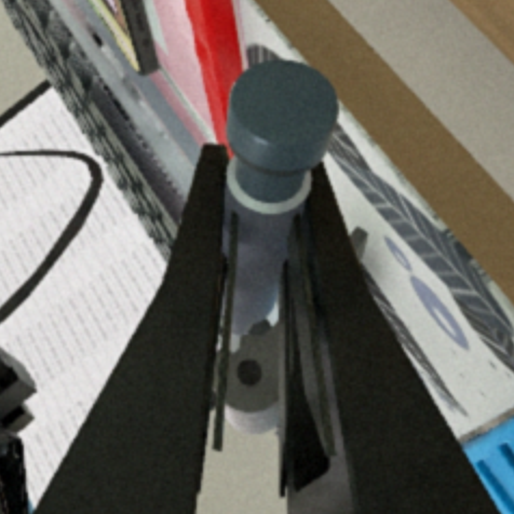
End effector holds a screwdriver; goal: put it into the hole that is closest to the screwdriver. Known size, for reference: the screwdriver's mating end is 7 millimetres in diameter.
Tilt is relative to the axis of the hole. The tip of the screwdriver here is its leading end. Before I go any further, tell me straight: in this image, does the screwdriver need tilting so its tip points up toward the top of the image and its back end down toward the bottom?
Yes
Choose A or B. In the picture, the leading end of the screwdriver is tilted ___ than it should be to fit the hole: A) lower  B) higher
A
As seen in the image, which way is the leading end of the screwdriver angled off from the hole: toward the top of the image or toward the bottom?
bottom
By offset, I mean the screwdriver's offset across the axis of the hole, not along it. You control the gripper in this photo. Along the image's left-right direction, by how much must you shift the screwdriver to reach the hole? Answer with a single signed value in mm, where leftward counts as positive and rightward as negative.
-3 mm
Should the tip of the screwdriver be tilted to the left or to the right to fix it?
The tip should be tilted to the right.
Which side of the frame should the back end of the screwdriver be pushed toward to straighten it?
Left
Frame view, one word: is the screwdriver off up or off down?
down
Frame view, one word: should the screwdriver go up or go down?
up
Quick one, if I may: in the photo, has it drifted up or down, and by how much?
Down, 2 mm
